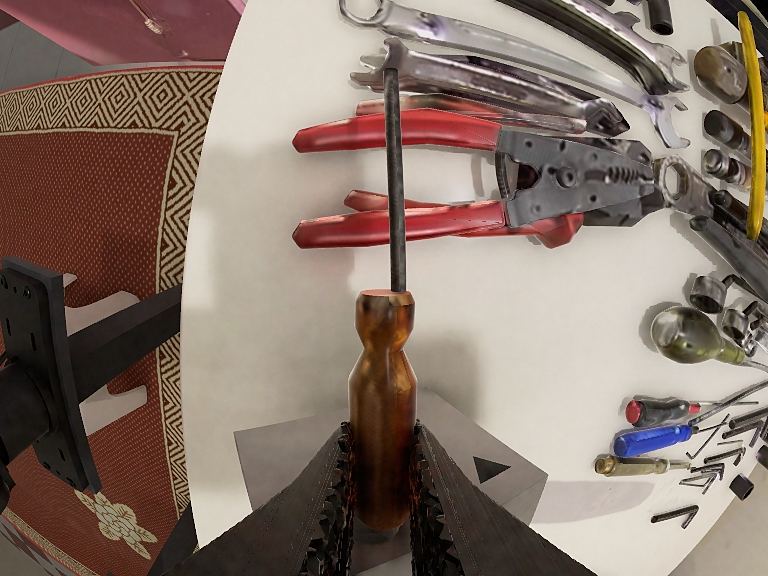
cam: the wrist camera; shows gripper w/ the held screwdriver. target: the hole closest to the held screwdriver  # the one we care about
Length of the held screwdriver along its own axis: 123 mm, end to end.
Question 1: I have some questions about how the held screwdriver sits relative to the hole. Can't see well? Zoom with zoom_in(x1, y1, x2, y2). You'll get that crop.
zoom_in(280, 256, 600, 576)
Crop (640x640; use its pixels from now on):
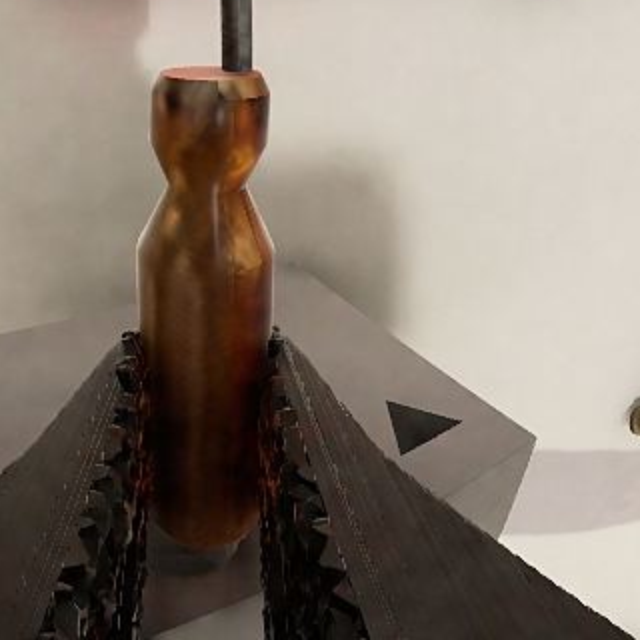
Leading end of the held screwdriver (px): [204, 517]
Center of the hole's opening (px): [179, 530]
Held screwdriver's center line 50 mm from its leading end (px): [207, 211]
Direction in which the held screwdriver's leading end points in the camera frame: [-0.01, 0.99, 0.12]
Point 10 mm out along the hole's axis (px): [177, 489]
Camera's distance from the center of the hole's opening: 11.5 cm
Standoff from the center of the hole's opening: 3.7 mm
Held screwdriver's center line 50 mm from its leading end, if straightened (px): [205, 229]
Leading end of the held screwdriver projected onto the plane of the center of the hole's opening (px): [204, 531]
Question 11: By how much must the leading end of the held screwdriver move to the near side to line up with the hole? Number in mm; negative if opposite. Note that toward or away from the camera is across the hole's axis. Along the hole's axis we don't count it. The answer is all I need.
-0.3
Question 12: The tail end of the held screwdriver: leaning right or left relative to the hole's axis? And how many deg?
0°
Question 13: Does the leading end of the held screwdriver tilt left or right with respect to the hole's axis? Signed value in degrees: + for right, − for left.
0
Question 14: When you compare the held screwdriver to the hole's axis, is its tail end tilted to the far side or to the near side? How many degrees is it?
Far side, 6°
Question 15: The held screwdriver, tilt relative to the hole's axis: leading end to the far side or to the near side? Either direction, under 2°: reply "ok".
Near side
